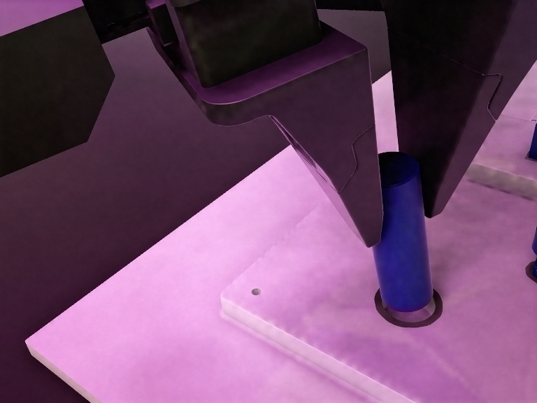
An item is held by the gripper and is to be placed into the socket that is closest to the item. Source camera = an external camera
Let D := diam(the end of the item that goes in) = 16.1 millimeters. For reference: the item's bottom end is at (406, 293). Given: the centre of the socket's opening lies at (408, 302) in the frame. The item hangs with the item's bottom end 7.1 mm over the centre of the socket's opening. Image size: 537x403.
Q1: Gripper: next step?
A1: Tilt the item's upper end 9° right and 4° away from the camera, pivoting on its bottom. Shift the item 0.8 mm right and 3.2 mm away from the camera. Then push it straight in.
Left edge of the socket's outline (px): (381, 298)
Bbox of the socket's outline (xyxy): [381, 284, 435, 322]
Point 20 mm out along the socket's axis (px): (412, 256)
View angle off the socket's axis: 45°
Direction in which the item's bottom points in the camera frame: [0.24, 0.77, 0.59]
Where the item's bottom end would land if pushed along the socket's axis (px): (405, 309)
